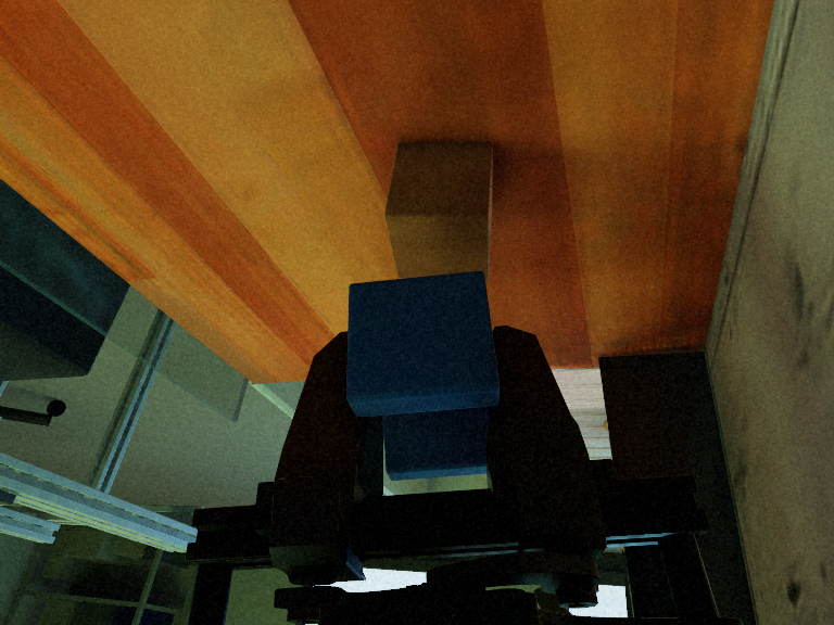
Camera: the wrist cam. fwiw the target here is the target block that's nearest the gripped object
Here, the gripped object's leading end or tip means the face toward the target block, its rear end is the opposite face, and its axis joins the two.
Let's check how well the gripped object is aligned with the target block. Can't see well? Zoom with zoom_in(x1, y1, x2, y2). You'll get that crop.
zoom_in(280, 190, 600, 510)
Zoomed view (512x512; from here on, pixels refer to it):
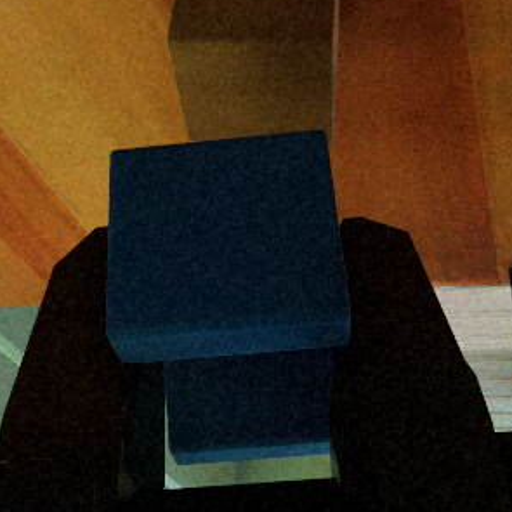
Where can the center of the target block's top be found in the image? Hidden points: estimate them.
(254, 96)
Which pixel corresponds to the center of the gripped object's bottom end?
(236, 241)
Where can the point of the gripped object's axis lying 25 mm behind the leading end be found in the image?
(245, 387)
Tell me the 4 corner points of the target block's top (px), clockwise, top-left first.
(163, 39), (335, 40), (334, 146), (186, 142)
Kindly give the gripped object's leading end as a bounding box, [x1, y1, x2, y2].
[108, 124, 327, 322]
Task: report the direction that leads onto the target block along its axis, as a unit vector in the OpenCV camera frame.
[0.11, -0.84, 0.54]
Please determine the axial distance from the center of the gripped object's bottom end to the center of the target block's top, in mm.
31.3 mm
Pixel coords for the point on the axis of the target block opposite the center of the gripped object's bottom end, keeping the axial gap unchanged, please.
(237, 243)
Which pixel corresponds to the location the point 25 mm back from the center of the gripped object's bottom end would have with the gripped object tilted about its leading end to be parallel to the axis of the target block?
(219, 385)
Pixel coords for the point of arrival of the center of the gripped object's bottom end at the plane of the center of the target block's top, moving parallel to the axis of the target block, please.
(253, 93)
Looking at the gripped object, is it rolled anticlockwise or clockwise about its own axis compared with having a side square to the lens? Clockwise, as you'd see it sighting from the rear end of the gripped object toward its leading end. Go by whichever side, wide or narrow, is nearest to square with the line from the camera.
Anticlockwise
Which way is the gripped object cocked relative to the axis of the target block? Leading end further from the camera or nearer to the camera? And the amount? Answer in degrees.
Nearer, 0.5 deg
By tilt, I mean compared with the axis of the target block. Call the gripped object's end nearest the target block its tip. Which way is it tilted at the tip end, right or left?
left
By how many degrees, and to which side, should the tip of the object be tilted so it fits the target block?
9.0° to the right
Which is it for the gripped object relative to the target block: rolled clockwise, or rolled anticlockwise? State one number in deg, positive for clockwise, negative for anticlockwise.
0.0
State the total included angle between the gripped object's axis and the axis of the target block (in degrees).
9.0 deg
